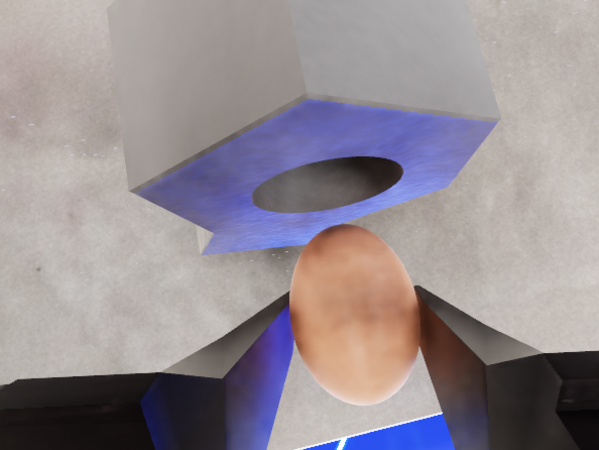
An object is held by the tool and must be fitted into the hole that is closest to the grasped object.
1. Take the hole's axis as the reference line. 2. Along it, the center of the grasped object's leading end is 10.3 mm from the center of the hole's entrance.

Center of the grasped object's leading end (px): (335, 224)
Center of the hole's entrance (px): (329, 189)
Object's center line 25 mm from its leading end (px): (351, 296)
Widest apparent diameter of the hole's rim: 155 px
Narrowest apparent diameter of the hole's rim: 49 px
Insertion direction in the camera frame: [-0.21, -0.96, 0.16]
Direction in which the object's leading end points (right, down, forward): [-0.21, -0.98, -0.03]
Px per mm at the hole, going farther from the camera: 1.0
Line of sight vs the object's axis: 88.1°
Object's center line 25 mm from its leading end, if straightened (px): (351, 297)
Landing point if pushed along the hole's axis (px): (329, 196)

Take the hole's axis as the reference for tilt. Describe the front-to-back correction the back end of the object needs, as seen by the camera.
Leaning toward the camera

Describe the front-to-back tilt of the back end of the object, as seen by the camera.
Leaning away from the camera

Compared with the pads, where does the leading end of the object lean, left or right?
Left

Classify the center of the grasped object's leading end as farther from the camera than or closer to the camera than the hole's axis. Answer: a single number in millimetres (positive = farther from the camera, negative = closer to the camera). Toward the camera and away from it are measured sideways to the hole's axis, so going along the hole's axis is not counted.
7.3

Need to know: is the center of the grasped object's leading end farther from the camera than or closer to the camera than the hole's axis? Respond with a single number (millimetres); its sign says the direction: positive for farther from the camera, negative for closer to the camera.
7.3
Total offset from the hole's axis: 7.3 mm
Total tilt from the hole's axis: 10.6°
